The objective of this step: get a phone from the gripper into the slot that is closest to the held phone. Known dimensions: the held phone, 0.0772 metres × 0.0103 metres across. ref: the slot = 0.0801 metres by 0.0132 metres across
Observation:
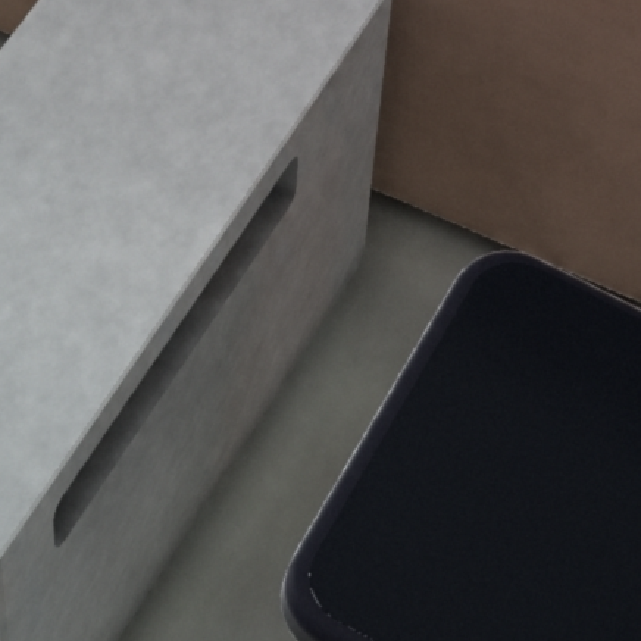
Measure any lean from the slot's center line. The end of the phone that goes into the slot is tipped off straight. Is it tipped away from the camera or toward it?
toward

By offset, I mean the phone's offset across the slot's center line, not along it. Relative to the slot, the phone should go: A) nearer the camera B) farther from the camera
B

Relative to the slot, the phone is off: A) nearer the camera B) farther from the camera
A

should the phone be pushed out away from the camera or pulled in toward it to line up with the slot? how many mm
pushed out away from the camera, 4.3 mm

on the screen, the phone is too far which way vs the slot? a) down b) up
b

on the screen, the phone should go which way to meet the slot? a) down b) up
a

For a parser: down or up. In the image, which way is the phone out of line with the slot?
up

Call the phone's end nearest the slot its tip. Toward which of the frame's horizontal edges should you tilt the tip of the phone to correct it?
Toward the bottom edge

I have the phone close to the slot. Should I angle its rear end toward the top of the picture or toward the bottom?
Top
